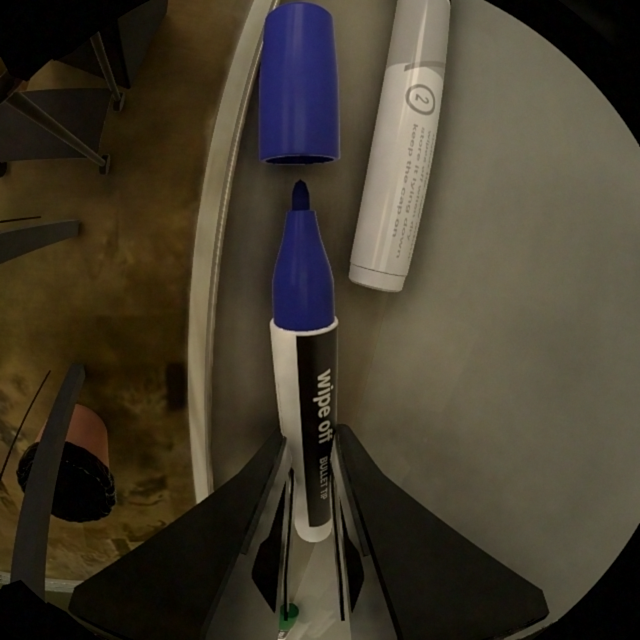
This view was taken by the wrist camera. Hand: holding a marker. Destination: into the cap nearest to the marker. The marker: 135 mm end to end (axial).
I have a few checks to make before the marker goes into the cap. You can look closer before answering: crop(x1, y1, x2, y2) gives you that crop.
crop(210, 120, 390, 300)
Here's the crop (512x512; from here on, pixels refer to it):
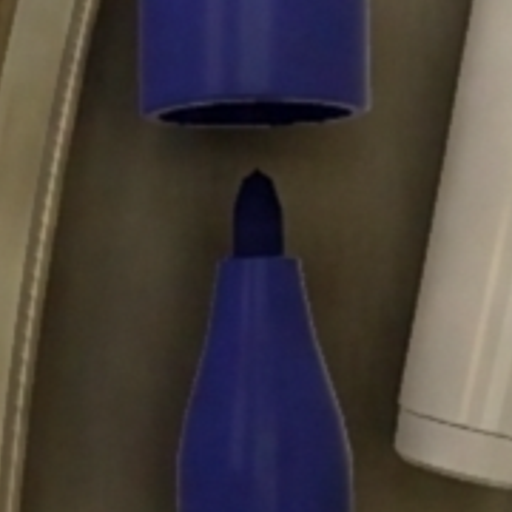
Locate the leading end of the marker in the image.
(256, 168)
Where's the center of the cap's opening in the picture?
(255, 113)
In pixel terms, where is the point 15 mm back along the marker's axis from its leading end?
(260, 348)
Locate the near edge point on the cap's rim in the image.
(254, 100)
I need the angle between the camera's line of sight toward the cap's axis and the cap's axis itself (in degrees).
83
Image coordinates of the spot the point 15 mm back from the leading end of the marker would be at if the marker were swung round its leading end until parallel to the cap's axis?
(260, 347)
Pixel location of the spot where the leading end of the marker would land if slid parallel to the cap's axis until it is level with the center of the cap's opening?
(255, 116)
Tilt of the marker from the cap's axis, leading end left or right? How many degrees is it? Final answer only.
0°
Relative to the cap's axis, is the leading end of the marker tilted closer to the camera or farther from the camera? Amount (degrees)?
2° farther
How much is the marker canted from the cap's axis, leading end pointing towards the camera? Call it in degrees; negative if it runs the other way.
-2
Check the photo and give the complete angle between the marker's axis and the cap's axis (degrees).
2
